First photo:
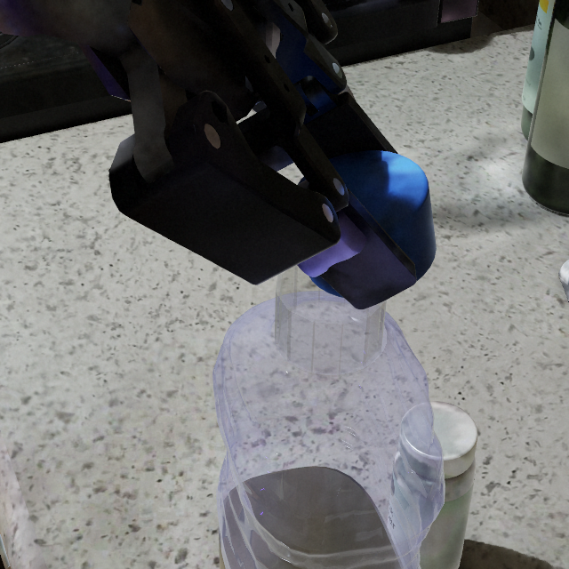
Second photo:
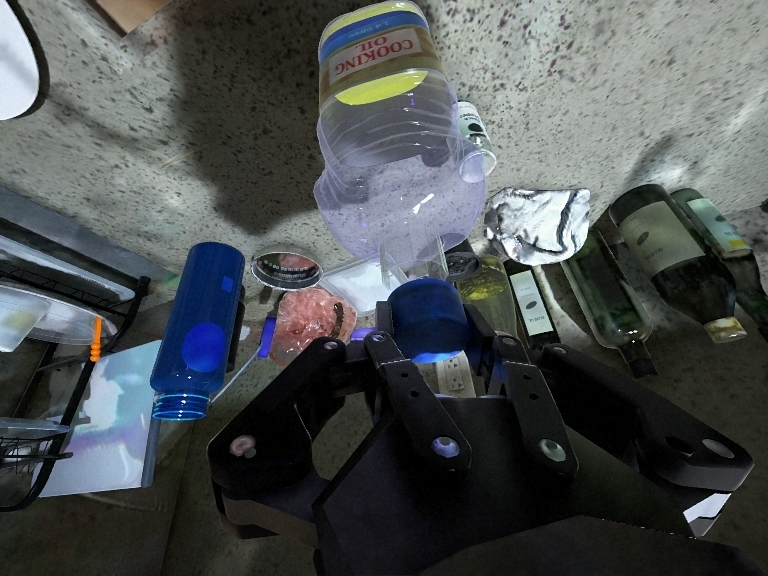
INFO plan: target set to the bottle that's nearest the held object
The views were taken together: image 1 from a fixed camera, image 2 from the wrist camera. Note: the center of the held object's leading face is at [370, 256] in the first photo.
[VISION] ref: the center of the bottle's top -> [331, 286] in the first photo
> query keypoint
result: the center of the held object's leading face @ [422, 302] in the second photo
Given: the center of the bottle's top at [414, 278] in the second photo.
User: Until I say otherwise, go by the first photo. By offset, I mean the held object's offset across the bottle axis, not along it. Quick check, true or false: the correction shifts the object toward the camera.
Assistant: True

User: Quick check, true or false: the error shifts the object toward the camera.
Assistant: False

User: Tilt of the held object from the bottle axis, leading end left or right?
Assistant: right

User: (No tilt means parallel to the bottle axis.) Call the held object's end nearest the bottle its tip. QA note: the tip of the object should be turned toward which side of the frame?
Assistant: Left

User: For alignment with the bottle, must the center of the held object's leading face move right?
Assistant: no
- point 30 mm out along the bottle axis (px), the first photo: [336, 210]
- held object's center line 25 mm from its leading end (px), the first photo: [359, 194]
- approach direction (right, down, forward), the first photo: [-0.02, 0.76, 0.65]
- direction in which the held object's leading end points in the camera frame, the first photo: [0.18, 0.73, 0.66]
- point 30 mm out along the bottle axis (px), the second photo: [422, 329]
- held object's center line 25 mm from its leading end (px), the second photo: [428, 340]
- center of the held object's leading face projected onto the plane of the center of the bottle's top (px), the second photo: [420, 289]
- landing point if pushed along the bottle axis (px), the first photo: [368, 277]

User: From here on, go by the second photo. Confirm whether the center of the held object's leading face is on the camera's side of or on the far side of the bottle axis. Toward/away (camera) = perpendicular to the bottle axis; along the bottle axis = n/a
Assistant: far side
